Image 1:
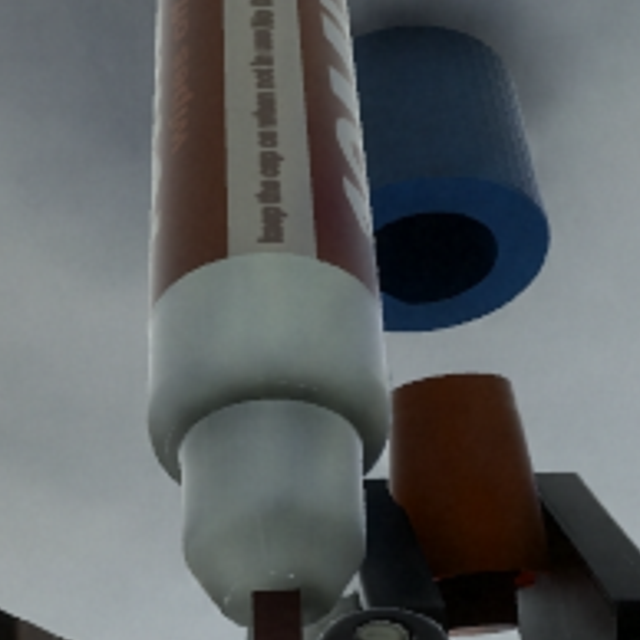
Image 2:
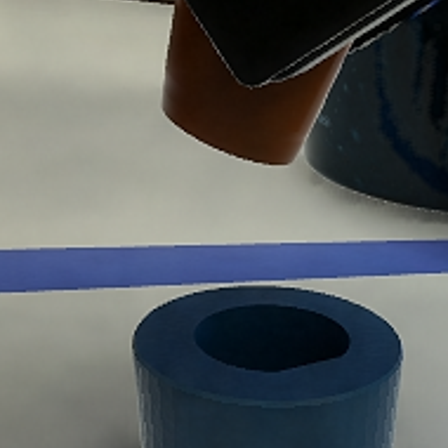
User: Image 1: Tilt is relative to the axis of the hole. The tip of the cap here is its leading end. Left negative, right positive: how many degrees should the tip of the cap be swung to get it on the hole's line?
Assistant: -2.7°
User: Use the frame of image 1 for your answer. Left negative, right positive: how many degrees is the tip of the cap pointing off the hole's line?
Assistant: 2.7°
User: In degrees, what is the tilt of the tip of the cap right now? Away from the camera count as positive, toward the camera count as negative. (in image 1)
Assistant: -17.5°
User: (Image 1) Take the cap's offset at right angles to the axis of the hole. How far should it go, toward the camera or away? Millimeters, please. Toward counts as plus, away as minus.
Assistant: -4.9 mm
